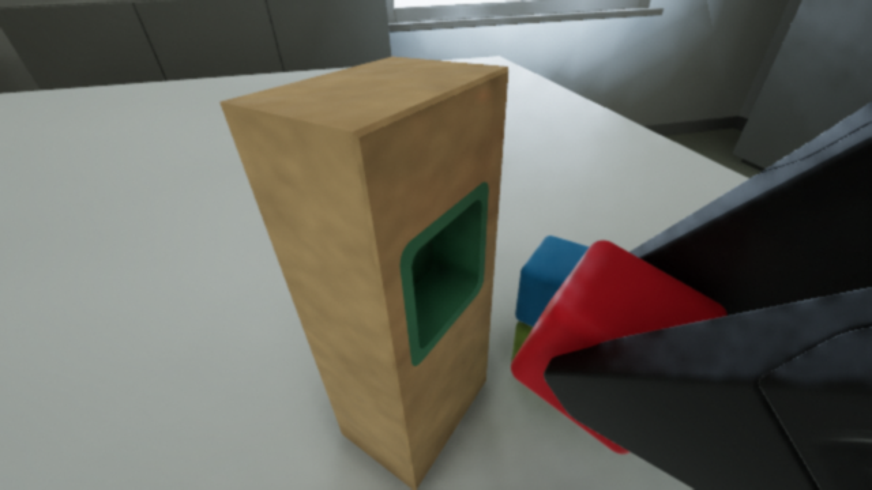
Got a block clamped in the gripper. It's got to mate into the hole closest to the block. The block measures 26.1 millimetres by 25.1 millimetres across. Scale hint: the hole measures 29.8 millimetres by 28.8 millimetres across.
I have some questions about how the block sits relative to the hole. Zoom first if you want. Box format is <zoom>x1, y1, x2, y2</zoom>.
<zoom>330, 70, 670, 410</zoom>
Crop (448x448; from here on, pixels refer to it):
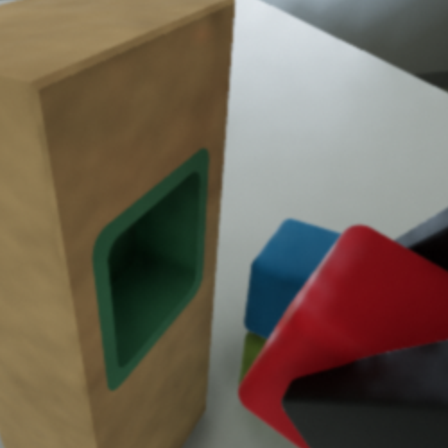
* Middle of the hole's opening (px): (160, 269)
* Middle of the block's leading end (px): (290, 308)
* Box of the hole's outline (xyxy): [106, 165, 200, 374]
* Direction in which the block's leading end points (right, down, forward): [-0.79, -0.53, 0.29]
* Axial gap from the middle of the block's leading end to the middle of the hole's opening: 25 mm
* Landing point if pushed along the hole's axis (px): (158, 256)
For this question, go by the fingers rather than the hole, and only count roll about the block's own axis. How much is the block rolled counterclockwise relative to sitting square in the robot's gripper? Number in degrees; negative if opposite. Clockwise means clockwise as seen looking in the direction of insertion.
2
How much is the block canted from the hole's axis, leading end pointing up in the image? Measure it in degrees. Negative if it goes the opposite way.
12
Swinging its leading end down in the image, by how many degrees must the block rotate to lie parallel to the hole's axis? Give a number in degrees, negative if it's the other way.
12
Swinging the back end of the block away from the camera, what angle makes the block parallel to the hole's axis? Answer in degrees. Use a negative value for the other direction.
-12
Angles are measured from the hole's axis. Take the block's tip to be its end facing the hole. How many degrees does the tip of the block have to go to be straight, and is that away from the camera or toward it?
12°, away from the camera
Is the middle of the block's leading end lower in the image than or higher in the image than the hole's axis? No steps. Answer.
Higher
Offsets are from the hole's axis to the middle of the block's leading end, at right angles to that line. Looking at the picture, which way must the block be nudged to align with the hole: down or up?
Down
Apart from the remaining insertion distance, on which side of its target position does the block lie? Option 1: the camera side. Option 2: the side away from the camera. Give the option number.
1
